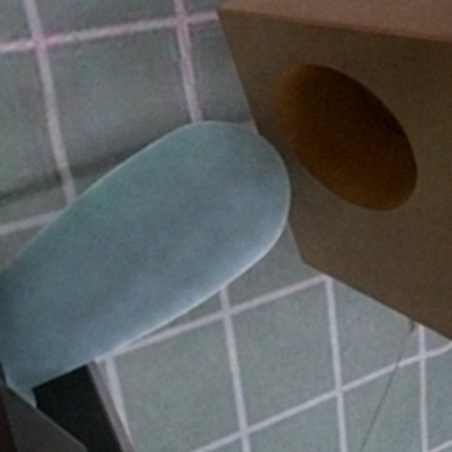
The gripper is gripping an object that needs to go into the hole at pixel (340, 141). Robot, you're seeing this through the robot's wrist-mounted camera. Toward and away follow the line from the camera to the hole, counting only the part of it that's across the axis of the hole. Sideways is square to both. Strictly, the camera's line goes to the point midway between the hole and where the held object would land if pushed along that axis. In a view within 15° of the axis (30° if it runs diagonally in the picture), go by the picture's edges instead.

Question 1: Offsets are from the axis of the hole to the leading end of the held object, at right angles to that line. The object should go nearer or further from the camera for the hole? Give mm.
Nearer, 20.3 mm.
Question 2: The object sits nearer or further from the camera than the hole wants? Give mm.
Further, 20.3 mm.
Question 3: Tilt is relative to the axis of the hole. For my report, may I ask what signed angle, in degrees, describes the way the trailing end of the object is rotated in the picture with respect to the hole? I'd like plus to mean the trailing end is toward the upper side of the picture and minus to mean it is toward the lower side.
+4°
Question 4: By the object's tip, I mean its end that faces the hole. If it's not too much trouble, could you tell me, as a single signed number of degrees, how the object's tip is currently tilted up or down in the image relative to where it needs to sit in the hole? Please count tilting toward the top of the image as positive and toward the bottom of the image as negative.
-4°
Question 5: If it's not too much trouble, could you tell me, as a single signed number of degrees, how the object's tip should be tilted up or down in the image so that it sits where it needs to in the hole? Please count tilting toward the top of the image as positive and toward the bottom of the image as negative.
+4°
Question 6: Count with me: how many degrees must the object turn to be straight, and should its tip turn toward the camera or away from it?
6 degrees, away from the camera.
